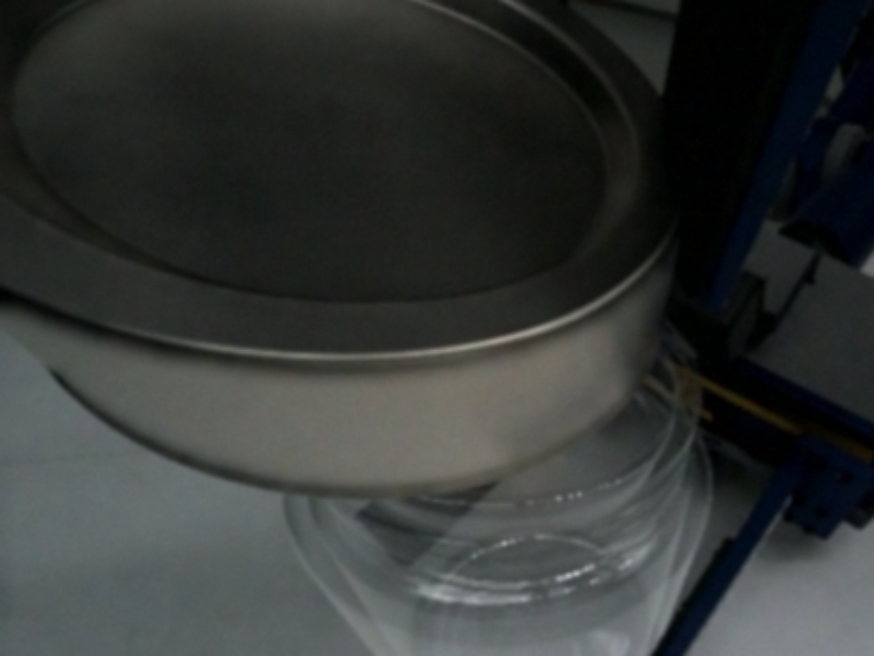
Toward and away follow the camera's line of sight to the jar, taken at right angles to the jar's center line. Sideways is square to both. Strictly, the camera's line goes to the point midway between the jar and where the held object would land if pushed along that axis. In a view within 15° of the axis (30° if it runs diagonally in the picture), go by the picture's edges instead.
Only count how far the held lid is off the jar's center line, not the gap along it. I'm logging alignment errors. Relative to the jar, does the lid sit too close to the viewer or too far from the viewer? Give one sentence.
It sits too far from the viewer.

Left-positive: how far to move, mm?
-12.4 mm

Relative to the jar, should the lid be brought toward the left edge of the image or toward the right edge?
It should be brought toward the right edge.

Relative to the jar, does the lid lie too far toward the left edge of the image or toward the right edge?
It lies too far toward the left edge.

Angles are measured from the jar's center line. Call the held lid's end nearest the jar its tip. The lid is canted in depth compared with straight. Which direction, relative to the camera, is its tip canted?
Away from the camera

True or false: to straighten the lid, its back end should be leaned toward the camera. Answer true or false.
false
